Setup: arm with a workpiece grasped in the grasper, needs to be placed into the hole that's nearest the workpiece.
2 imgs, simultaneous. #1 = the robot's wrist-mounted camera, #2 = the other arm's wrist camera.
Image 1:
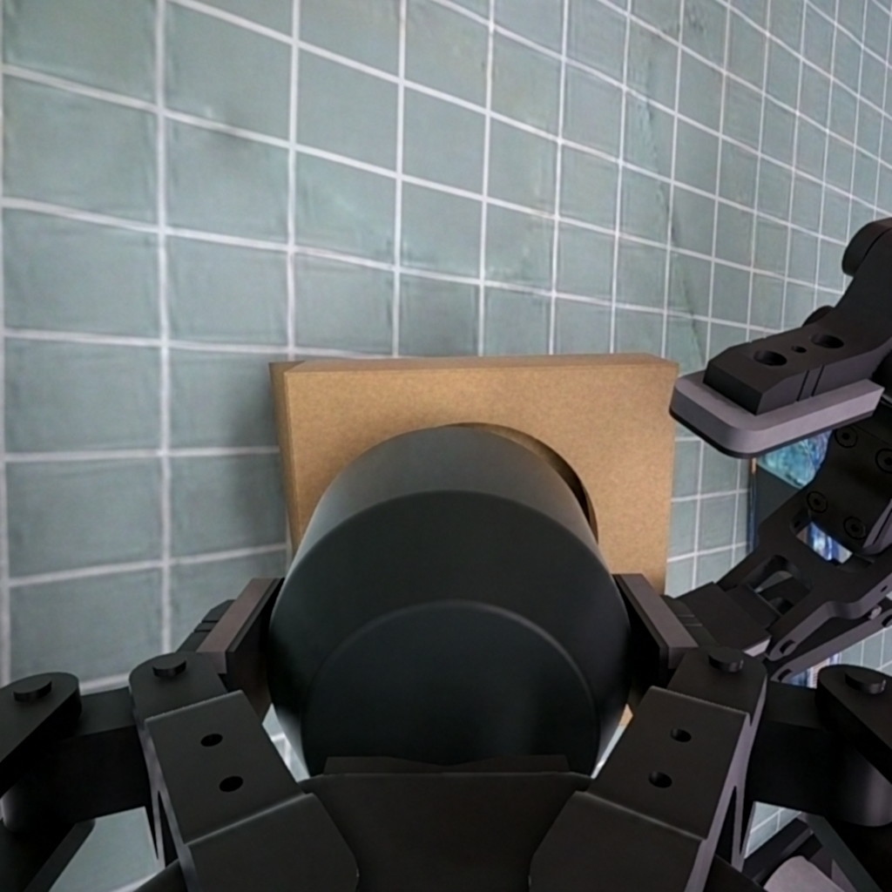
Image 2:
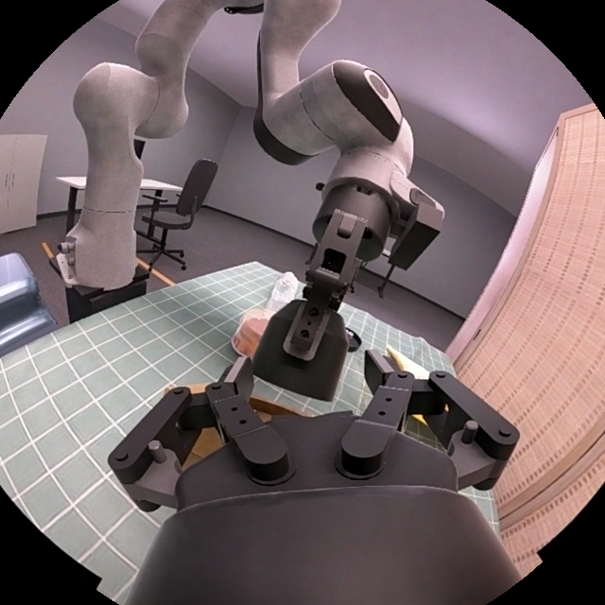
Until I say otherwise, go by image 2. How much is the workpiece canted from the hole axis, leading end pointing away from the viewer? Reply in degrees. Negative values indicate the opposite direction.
0
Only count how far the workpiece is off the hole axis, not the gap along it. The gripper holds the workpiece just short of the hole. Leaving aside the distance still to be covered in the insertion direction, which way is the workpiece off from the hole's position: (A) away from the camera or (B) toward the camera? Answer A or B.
A
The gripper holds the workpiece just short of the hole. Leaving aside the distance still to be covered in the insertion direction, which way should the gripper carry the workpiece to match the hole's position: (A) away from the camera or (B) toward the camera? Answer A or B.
B
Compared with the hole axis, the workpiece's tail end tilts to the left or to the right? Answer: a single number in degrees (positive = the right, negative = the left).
1
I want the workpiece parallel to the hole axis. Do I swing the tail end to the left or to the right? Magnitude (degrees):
1° left
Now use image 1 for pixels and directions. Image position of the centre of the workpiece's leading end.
(448, 567)
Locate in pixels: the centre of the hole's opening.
(471, 546)
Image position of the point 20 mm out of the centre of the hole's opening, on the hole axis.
(473, 575)
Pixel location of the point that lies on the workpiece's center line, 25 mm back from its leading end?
(448, 611)
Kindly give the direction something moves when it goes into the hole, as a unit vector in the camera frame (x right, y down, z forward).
[0.00, -0.24, 0.97]
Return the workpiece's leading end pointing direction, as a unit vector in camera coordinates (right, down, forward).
[0.00, -0.22, 0.98]
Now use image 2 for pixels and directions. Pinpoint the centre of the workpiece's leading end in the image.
(289, 385)
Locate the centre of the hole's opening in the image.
(273, 412)
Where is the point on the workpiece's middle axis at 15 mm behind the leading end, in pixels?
(295, 369)
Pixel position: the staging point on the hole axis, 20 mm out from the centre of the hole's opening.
(281, 390)
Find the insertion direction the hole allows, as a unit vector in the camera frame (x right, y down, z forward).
[-0.33, 0.91, -0.25]
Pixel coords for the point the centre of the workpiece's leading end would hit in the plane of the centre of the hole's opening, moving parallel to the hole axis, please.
(279, 413)
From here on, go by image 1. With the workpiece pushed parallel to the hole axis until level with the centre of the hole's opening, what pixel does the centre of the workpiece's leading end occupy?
(447, 532)
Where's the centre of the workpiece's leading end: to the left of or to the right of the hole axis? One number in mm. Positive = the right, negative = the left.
-7
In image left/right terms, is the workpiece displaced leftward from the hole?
Yes
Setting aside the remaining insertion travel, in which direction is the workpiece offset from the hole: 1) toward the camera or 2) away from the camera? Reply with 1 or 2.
1
